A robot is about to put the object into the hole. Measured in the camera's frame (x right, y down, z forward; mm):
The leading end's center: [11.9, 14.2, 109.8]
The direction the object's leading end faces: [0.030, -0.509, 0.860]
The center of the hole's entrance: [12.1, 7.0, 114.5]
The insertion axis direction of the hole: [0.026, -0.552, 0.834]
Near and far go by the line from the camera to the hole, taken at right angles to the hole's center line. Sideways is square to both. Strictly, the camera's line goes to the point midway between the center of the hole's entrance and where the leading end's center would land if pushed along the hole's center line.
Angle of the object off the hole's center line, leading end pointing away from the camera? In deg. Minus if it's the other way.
3
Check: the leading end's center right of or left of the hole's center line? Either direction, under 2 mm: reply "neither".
neither
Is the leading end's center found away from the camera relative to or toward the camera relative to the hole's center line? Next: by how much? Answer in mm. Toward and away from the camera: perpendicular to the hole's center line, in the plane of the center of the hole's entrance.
away, 3.4 mm
